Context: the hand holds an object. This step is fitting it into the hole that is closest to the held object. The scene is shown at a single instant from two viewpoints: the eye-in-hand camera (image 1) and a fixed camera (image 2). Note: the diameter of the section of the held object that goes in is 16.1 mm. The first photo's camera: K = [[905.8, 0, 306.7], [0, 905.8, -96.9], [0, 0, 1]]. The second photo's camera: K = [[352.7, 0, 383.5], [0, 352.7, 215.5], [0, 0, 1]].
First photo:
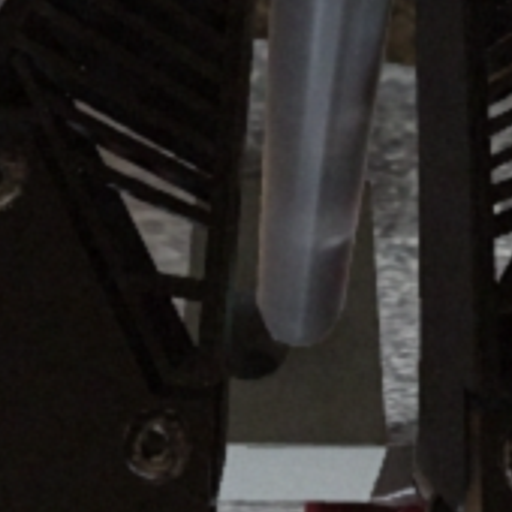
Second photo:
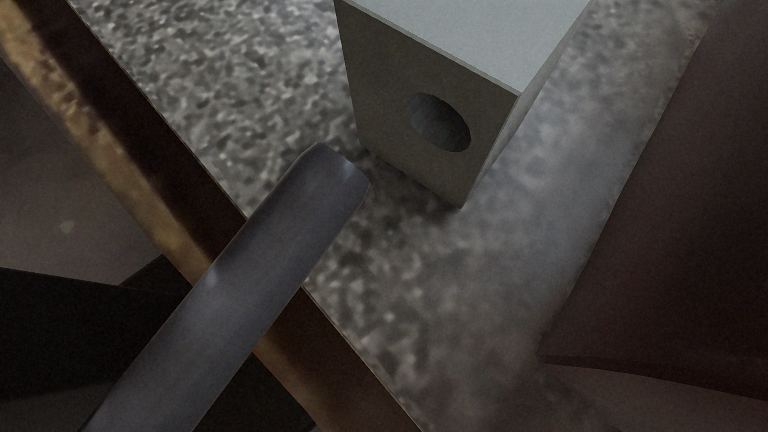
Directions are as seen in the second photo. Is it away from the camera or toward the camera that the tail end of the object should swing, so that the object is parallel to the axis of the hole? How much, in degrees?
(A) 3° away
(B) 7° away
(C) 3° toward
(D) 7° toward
D

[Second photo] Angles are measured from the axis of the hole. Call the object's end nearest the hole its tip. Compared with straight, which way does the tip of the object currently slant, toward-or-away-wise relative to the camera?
Toward the camera

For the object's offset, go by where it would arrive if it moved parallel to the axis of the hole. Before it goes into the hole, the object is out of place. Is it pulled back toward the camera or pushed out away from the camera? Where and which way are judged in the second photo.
Pulled back

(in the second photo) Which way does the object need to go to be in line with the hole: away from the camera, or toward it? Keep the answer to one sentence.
It needs to go away from the camera.
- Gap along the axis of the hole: 21.5 mm
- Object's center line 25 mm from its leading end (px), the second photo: (267, 261)
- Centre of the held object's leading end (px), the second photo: (343, 163)
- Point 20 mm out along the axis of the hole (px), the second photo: (384, 190)
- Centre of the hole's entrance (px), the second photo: (436, 124)
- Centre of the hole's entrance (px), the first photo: (249, 333)
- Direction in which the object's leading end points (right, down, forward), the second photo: [0.59, -0.80, 0.12]
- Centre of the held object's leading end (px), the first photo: (299, 309)
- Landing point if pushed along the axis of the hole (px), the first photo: (294, 355)
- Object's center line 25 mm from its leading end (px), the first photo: (307, 228)
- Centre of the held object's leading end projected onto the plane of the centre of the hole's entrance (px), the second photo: (404, 92)
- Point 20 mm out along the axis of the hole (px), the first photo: (250, 290)
